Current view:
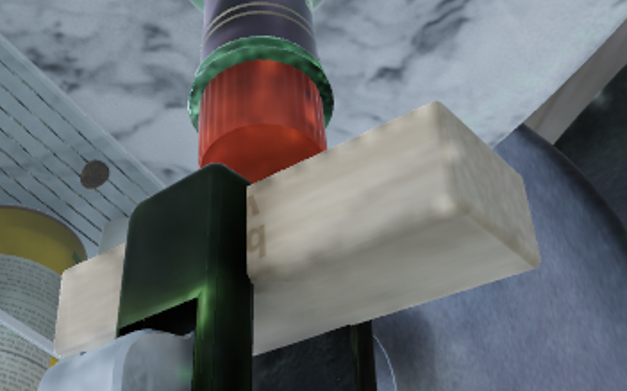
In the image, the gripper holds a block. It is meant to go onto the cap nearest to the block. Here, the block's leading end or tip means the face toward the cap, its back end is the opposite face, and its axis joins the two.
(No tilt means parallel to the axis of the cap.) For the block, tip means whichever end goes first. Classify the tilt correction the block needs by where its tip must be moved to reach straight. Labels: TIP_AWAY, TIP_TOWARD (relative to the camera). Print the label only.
TIP_AWAY
